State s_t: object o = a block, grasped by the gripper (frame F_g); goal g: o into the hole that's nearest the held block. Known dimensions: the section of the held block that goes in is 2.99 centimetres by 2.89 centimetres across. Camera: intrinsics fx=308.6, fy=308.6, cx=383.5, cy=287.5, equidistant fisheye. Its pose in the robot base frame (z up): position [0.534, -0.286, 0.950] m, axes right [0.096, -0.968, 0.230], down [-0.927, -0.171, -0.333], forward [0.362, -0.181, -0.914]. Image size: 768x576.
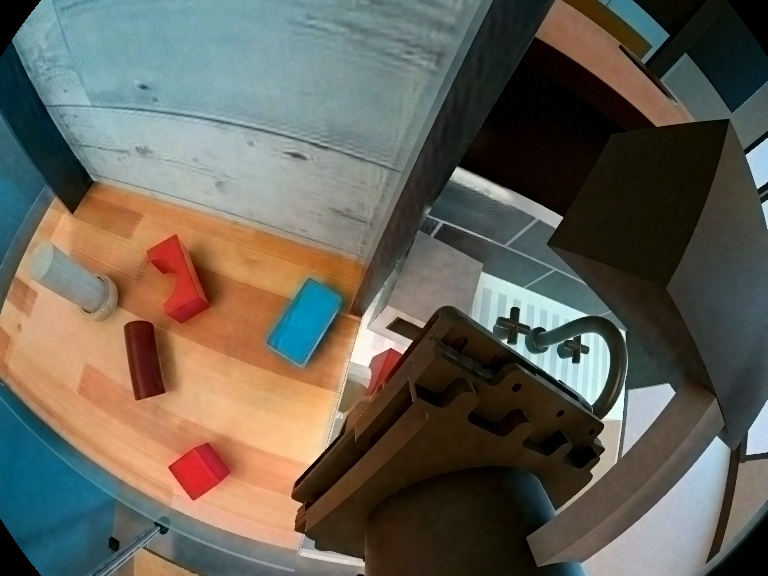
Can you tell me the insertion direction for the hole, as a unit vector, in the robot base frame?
[0.96, -0.29, 0.00]
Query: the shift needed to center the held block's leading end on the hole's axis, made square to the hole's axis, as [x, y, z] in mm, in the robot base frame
[-0.5, -1.6, 0.6]
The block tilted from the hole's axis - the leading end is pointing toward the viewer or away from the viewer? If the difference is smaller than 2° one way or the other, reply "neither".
away
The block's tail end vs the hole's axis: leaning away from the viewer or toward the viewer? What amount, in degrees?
9° toward
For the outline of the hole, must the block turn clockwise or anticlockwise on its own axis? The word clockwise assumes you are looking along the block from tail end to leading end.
anticlockwise
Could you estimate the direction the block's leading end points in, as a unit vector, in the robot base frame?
[0.94, -0.31, -0.16]
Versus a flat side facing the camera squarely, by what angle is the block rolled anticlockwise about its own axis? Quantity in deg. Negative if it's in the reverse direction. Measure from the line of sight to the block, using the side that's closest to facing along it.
-22
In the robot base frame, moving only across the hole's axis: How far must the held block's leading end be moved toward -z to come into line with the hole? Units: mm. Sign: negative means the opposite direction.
-1
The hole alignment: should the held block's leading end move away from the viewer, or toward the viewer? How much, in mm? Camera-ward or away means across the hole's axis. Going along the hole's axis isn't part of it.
Unclear from this view: somewhere between 7 mm toward and 4 mm away. A closer look or another angle would help.
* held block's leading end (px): [400, 362]
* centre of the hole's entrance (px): [414, 333]
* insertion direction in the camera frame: [0.37, -0.84, 0.40]
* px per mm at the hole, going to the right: 1.5
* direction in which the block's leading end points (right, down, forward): [0.36, -0.76, 0.54]
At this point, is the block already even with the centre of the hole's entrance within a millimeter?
no
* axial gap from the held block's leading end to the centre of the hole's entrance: 22 mm
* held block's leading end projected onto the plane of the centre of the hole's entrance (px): [411, 332]
